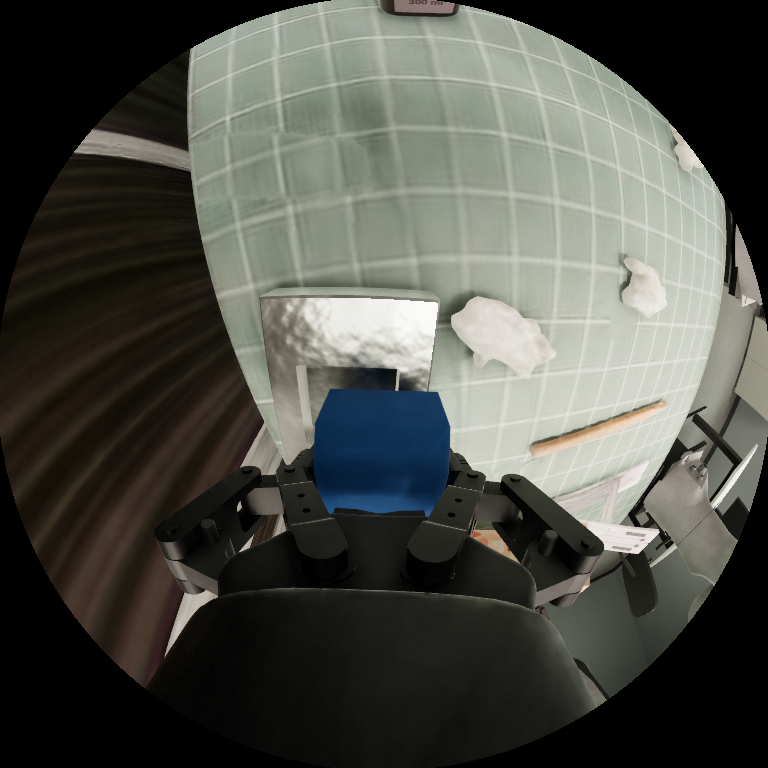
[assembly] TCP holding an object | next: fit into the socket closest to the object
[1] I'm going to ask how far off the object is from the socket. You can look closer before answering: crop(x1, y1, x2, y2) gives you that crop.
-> crop(230, 330, 530, 630)
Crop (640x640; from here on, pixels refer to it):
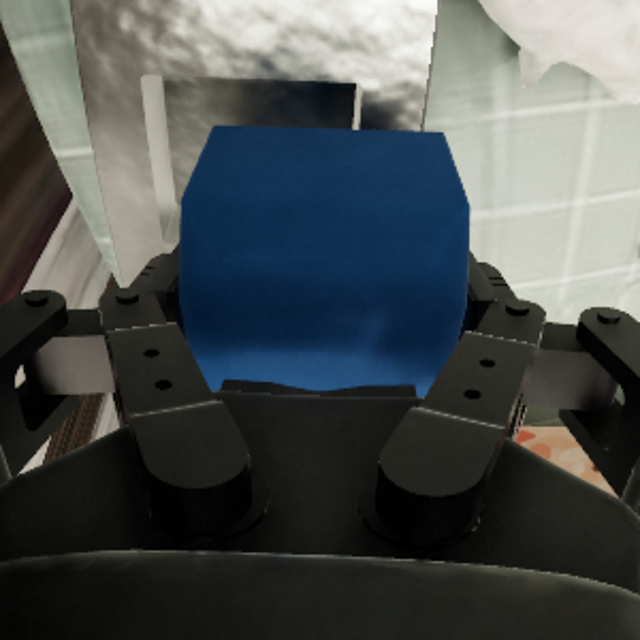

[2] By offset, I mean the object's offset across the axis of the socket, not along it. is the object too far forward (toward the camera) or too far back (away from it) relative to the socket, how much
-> too far back, 2.6 mm

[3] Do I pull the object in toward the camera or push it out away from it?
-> Pull it in toward the camera, 2.6 mm.

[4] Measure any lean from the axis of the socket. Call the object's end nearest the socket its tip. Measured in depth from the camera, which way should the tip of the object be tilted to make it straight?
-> Toward the camera

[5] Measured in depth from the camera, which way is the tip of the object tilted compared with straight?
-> Away from the camera

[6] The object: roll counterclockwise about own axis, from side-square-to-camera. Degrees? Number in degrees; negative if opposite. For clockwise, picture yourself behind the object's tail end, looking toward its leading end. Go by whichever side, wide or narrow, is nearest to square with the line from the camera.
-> +1

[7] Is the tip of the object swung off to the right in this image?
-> Yes.

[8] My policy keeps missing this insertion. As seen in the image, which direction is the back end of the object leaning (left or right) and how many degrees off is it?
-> Left, 2 degrees

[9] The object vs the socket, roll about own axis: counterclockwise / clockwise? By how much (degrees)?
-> 1° counterclockwise
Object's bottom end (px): (326, 225)
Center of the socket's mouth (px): (251, 172)
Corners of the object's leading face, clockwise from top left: (211, 124), (445, 131), (420, 303), (227, 298)
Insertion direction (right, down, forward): [0.00, -0.48, 0.87]
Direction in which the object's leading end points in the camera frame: [0.02, -0.42, 0.91]
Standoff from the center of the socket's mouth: 19.4 mm
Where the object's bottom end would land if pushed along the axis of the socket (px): (326, 186)
